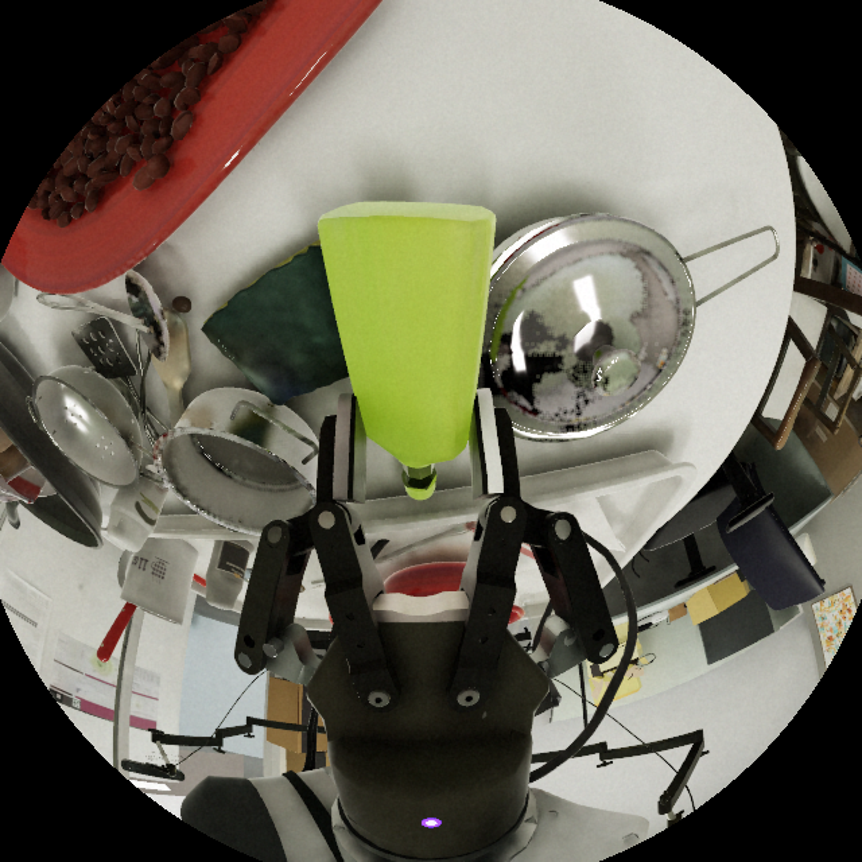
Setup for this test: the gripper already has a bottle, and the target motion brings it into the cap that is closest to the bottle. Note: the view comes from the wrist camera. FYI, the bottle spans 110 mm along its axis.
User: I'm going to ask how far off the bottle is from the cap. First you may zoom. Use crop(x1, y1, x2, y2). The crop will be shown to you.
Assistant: crop(330, 380, 490, 540)
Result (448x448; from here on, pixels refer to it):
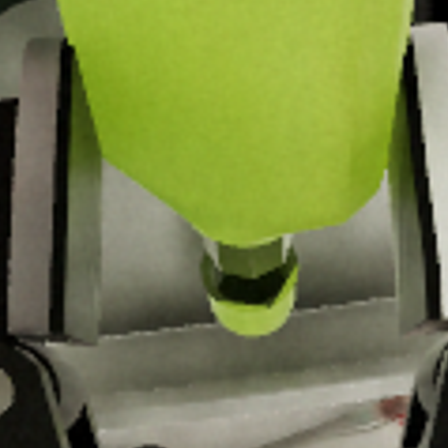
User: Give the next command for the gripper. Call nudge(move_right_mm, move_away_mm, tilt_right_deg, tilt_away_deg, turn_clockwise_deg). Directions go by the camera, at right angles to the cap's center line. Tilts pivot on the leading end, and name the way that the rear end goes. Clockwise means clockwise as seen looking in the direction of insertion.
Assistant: nudge(-0.3, 8.7, -1, -6, 0)
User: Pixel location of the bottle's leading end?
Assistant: x=248, y=241
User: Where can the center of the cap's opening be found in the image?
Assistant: x=249, y=267
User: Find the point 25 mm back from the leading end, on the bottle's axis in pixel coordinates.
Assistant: x=241, y=149
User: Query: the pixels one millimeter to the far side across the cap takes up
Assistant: 4.5
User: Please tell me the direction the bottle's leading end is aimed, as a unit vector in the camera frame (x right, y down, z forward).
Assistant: [0.01, 0.62, 0.79]
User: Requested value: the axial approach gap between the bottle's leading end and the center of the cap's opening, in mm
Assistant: 29.9
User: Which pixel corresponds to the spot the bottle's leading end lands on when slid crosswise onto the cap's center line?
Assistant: x=241, y=196
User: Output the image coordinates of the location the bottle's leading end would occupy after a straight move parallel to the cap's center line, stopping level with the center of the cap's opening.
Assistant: x=255, y=306
